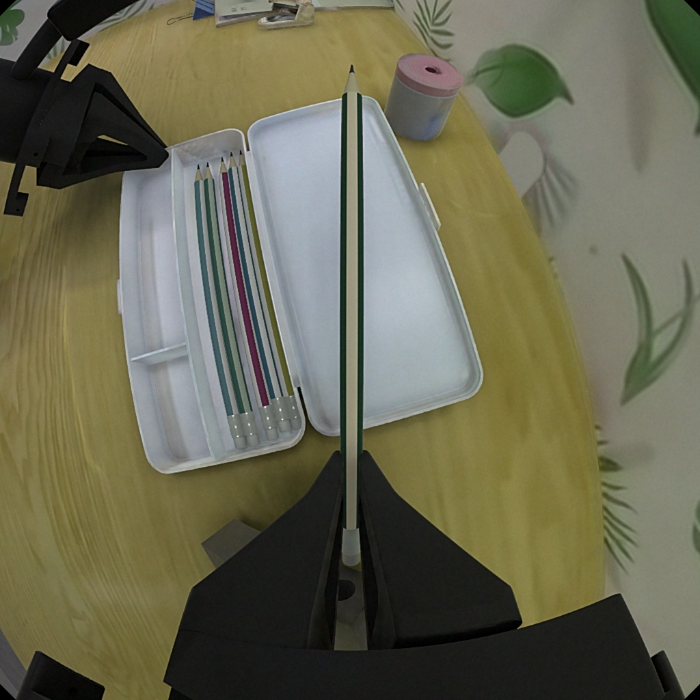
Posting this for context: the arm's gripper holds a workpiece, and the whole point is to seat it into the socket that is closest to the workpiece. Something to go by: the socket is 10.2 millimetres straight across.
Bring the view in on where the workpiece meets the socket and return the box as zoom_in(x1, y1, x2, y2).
zoom_in(280, 500, 410, 630)
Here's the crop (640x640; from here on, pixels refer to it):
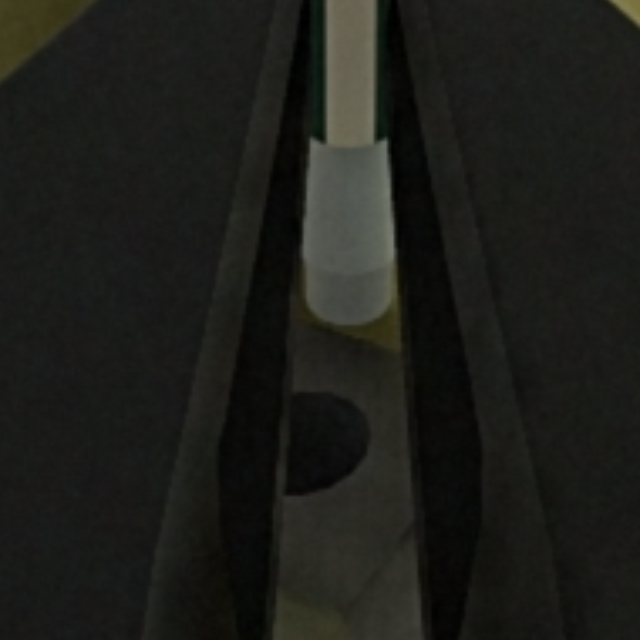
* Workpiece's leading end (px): (348, 304)
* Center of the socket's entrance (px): (300, 442)
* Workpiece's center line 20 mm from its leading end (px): (349, 102)
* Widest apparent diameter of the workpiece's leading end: 85 px
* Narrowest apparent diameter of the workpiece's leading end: 51 px
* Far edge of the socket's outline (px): (284, 394)
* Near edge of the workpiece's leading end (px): (359, 329)
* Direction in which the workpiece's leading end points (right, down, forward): [0.00, 1.00, 0.07]
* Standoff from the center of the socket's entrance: 1.7 mm
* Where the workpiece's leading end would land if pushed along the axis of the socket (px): (353, 317)
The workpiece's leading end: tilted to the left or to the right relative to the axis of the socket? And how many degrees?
Left, 14°
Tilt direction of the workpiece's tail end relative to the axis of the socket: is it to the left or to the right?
Right
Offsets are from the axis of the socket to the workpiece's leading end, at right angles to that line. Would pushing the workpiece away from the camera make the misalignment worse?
Yes
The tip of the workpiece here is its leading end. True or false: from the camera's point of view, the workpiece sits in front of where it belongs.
False
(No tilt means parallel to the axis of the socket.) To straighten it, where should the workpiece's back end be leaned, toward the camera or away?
It should be leaned toward the camera.
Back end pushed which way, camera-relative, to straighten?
Toward the camera.
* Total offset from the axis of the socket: 13.1 mm
